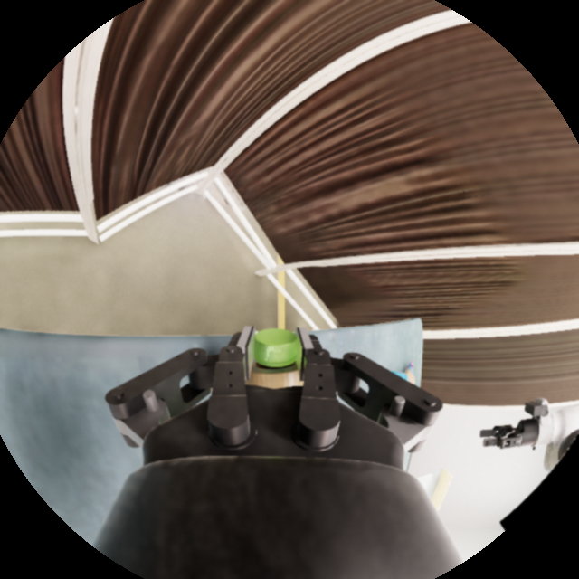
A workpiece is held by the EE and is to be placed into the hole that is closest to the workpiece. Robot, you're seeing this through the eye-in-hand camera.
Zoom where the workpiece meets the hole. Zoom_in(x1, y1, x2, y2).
zoom_in(240, 300, 340, 400)
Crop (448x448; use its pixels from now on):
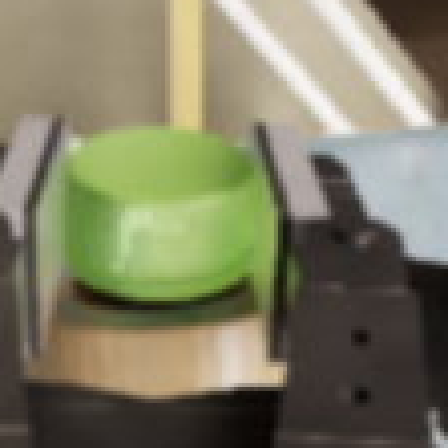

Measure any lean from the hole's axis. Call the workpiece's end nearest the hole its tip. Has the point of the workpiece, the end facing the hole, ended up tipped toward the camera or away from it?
Away from it

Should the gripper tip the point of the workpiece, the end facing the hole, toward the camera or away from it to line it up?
Toward the camera

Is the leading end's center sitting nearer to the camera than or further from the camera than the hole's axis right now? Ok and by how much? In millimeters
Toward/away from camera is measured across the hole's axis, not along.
Can't tell exactly from this view: somewhere between 10.0 mm nearer and 1.0 mm further. I'd look again from closer, or from another side.

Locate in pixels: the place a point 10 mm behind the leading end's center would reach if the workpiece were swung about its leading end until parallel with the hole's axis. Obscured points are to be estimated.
(154, 189)

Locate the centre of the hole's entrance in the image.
(160, 283)

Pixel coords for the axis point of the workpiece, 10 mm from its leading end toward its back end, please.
(159, 194)

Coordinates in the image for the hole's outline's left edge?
(65, 288)

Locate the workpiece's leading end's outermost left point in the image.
(62, 250)

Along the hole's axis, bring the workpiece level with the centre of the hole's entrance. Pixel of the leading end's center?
(161, 290)

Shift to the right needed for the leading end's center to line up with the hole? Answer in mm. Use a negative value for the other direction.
-0.1

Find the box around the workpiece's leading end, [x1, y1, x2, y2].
[63, 210, 254, 301]

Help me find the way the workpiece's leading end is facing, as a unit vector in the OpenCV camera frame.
[-0.04, 0.98, 0.19]

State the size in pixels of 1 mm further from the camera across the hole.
1.5

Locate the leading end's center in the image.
(158, 252)

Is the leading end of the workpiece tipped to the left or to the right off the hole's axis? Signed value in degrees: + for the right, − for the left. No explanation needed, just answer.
-4.3

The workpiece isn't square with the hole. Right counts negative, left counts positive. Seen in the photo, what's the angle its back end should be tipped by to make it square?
4.3°

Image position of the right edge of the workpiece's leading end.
(254, 251)
